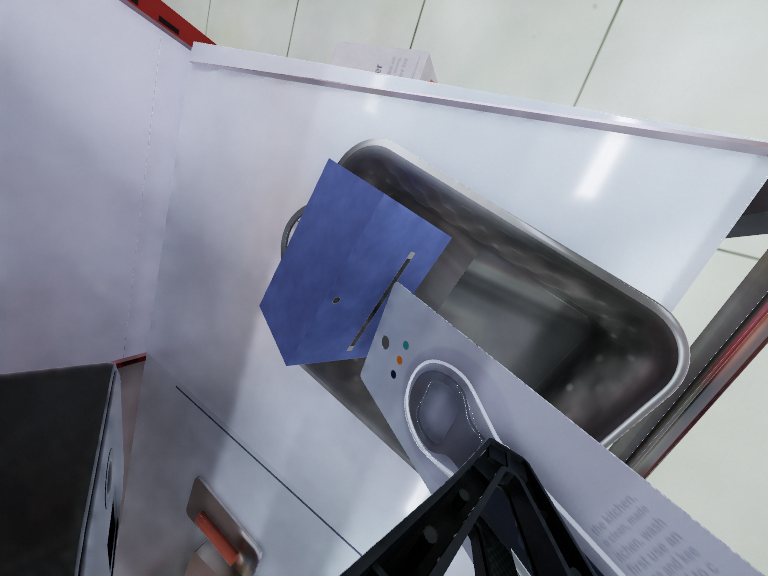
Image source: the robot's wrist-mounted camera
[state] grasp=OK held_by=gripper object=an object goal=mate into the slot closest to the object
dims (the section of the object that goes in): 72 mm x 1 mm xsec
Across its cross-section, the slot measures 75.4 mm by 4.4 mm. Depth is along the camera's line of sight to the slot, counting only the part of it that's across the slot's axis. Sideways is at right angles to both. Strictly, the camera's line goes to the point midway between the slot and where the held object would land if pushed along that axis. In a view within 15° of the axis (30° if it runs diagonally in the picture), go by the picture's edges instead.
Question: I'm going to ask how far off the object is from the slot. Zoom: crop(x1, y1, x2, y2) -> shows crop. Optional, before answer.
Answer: crop(230, 210, 500, 480)
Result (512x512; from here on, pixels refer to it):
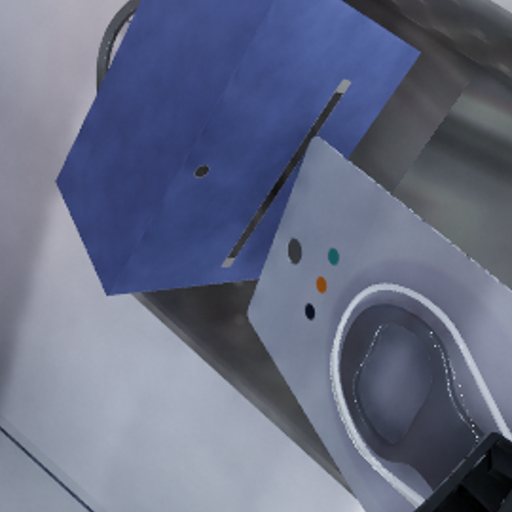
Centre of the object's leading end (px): x=277, y=230
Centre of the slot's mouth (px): x=281, y=180
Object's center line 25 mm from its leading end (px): x=318, y=280
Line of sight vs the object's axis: 48°
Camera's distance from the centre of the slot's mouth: 17.0 cm
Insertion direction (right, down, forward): [-0.57, -0.58, 0.58]
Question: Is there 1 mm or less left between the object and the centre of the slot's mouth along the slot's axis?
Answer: No
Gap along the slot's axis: 15.6 mm
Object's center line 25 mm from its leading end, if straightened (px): x=323, y=287
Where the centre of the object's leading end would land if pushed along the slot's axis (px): x=253, y=200
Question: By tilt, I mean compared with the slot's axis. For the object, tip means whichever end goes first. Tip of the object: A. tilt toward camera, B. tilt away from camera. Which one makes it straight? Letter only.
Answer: A
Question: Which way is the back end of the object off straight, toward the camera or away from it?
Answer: Toward the camera, by 13°.
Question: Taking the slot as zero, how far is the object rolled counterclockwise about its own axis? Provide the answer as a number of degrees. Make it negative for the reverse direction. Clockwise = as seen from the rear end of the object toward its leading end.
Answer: 10
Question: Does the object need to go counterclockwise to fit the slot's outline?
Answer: No
